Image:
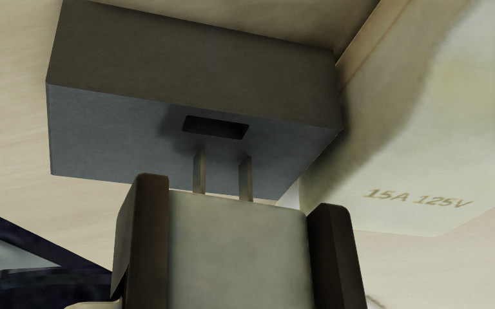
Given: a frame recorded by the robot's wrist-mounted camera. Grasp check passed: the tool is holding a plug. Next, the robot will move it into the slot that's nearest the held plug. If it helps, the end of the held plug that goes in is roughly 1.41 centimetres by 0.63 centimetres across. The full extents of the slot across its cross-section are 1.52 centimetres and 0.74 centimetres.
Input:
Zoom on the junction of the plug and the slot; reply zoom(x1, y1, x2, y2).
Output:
zoom(50, 9, 350, 309)
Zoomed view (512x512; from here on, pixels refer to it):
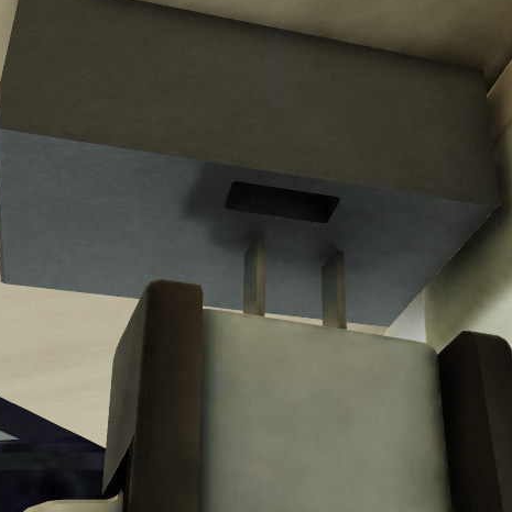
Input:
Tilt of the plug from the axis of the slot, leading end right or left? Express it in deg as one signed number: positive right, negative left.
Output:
-1
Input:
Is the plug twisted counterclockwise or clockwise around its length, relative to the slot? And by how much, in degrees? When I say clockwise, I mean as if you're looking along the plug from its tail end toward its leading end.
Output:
8° clockwise
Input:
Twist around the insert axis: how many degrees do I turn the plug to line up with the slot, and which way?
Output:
8°, counterclockwise
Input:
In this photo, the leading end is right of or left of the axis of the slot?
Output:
Right
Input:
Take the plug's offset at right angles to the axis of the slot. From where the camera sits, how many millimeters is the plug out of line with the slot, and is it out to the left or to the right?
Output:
1.9 mm, to the right
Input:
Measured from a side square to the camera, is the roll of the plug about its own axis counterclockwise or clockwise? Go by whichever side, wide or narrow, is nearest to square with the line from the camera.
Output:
Clockwise
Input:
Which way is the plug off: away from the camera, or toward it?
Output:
away
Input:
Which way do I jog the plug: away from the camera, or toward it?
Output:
toward
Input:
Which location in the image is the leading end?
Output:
[294, 251]
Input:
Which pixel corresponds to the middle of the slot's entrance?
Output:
[281, 203]
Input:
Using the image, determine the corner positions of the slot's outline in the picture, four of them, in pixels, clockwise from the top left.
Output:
[233, 180], [342, 197], [326, 223], [222, 208]
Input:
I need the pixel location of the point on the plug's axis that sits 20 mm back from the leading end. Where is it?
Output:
[294, 378]
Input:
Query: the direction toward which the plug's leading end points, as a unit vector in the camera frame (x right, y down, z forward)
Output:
[-0.03, -0.88, 0.48]
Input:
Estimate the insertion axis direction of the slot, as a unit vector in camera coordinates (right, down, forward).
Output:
[-0.02, -0.88, 0.48]
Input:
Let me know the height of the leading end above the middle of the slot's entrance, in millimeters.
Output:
1.0
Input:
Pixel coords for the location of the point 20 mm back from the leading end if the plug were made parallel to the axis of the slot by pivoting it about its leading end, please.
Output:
[293, 377]
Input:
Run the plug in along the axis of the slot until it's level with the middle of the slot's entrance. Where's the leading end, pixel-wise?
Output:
[294, 246]
